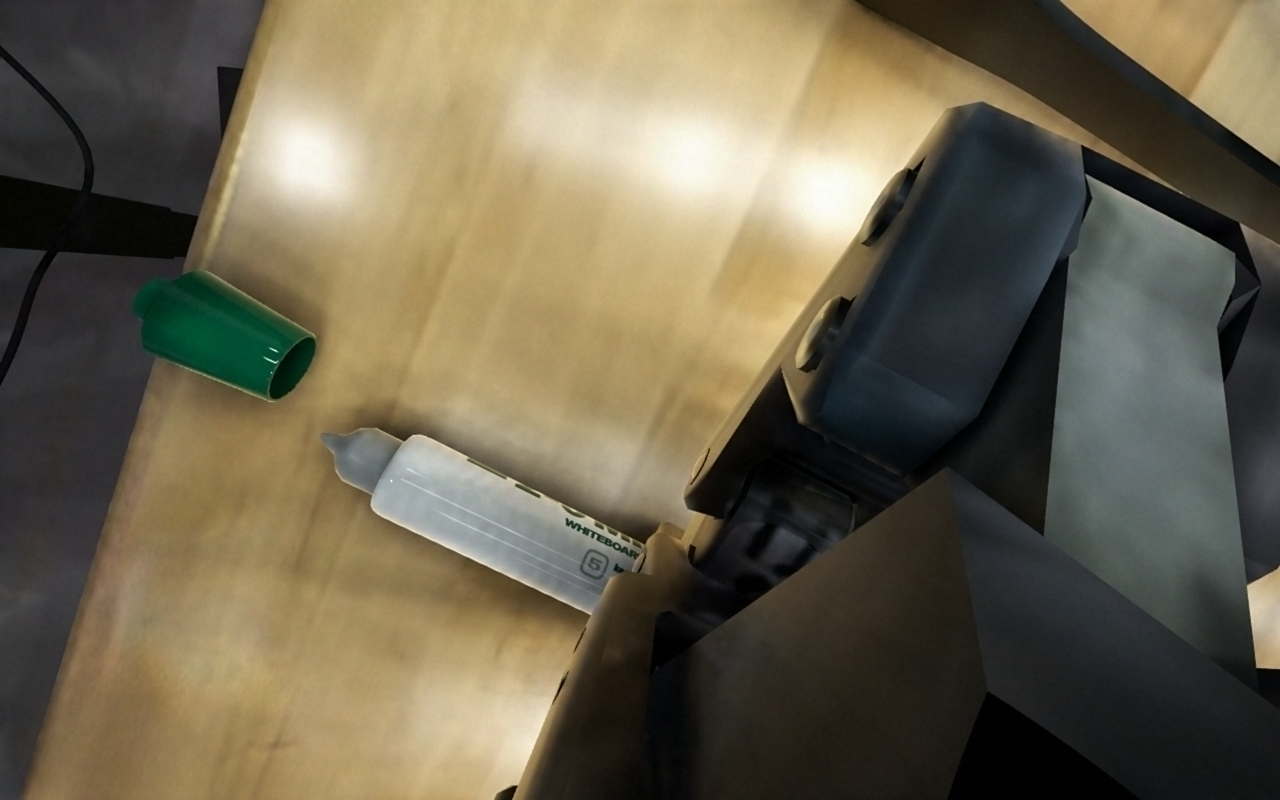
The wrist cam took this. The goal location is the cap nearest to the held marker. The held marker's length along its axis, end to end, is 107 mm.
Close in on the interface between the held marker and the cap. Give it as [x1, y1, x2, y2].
[200, 230, 650, 680]
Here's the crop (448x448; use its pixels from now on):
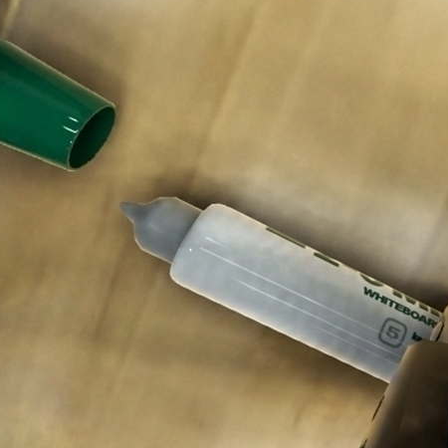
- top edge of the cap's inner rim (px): (112, 107)
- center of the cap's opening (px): (92, 137)
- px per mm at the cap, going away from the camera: 1.9
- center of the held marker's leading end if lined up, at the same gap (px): (143, 162)
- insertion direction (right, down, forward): [-0.87, -0.47, -0.17]
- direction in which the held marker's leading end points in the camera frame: [-0.87, -0.47, -0.15]
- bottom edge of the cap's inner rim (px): (72, 168)
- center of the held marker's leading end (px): (120, 204)
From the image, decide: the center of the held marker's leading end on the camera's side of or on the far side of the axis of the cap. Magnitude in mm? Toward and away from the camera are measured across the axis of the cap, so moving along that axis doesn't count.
2 mm to the far side
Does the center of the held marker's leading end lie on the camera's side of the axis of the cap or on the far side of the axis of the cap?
far side
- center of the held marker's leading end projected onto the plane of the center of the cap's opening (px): (69, 180)
